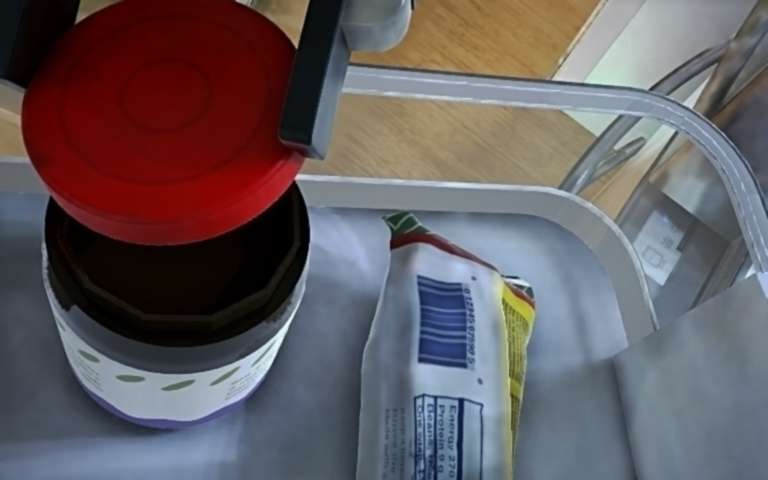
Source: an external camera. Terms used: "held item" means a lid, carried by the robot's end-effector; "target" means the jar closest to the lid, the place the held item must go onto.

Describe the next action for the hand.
Tilt the lid's upper end 12° to the right, pivoting on its leading end. Move the lid 2 mm to the right and 16 mm nearer to the camera. Then guide it straight on.
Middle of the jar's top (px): [183, 210]
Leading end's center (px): [176, 123]
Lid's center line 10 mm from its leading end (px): [167, 97]
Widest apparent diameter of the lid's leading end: 280 px
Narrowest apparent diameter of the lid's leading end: 223 px
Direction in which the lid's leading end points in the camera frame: [-0.03, 0.45, 0.89]

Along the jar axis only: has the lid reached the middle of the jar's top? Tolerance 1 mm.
No
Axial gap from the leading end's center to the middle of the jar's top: 13 mm
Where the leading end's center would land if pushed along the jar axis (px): [176, 153]
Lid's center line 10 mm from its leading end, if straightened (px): [176, 98]
